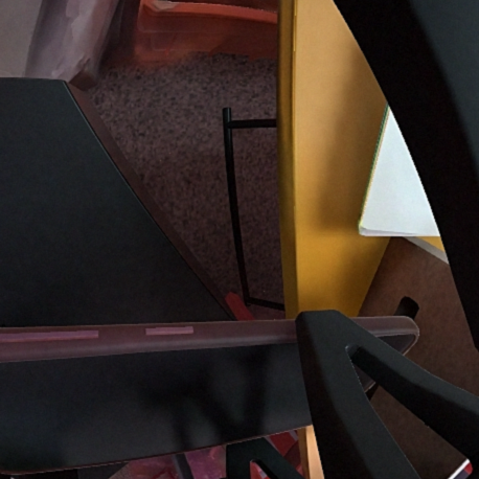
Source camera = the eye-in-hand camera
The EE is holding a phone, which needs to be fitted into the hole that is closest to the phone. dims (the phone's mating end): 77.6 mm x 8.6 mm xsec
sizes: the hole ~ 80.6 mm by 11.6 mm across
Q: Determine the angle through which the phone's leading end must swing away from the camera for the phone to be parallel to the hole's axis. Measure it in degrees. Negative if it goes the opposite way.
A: 0

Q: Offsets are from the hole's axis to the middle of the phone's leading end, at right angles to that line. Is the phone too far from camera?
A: No

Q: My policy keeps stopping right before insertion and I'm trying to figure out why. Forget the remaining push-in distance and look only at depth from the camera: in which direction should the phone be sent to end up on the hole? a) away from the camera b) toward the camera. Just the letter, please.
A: a

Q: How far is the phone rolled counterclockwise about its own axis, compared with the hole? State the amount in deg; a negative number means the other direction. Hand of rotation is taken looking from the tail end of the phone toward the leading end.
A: -15

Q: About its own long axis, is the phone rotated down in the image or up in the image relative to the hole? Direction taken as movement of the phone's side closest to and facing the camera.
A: Down
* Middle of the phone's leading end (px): (373, 375)
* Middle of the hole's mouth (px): (378, 365)
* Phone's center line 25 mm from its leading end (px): (331, 384)
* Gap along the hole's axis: 15.6 mm
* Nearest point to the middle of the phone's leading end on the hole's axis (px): (357, 370)
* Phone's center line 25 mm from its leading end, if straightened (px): (331, 384)
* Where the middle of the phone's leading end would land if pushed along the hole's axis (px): (394, 369)
